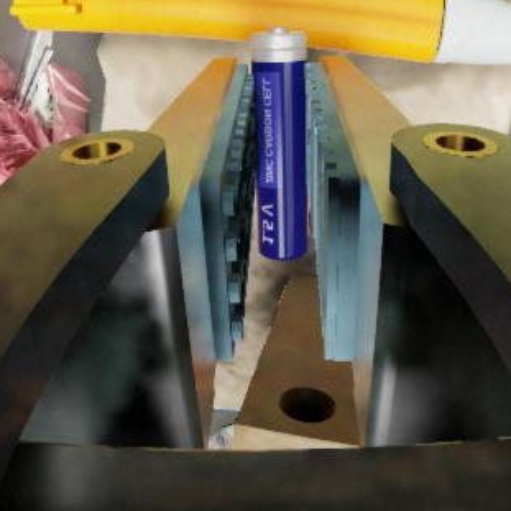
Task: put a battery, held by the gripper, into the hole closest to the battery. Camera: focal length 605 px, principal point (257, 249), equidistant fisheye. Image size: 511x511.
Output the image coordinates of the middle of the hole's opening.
(307, 404)
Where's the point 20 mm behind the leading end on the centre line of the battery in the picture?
(281, 155)
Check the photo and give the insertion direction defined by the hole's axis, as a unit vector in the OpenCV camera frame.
[-0.09, 0.91, 0.40]
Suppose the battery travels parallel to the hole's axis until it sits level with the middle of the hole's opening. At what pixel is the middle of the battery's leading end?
(268, 380)
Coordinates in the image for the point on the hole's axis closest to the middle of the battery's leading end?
(328, 271)
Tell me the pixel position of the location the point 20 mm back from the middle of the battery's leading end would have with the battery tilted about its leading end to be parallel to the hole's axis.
(294, 155)
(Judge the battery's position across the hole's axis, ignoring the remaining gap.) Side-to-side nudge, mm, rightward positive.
9.3 mm
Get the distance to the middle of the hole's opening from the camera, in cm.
13.3 cm
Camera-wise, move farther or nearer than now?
Nearer
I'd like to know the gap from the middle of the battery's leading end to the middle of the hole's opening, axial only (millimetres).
32.2
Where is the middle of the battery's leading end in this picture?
(283, 251)
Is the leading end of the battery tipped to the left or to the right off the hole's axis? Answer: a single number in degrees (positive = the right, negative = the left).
7
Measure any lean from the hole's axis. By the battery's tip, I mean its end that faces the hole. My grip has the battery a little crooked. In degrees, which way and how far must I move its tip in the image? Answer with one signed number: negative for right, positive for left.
7°
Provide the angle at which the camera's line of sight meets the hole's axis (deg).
53
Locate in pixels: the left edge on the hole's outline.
(278, 400)
